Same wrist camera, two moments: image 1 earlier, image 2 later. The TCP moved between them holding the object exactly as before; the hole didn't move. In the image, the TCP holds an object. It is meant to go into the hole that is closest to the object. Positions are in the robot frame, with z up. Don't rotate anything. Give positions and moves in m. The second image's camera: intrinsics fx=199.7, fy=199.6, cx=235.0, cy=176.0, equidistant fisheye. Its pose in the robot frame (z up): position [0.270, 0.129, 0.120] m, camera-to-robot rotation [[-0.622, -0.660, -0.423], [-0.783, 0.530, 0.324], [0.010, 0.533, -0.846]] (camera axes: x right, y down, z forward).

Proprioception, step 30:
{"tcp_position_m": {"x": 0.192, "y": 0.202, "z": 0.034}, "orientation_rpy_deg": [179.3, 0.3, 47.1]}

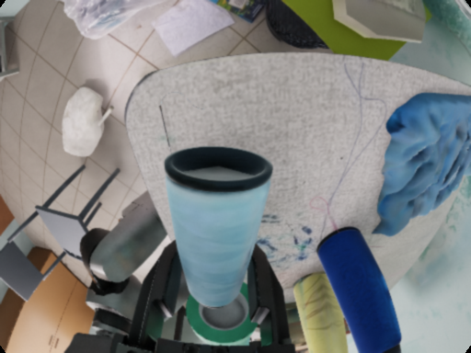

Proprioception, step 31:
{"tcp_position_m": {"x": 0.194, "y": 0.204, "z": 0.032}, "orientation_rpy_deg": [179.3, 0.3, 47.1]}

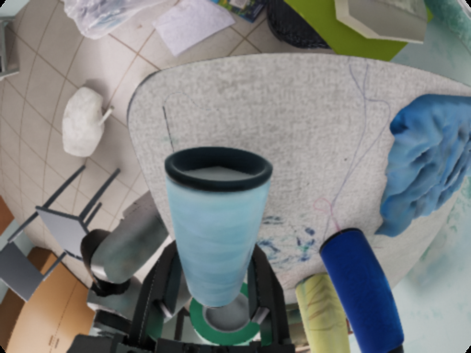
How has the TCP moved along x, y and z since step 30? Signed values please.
{"x": 0.002, "y": 0.002, "z": -0.002}
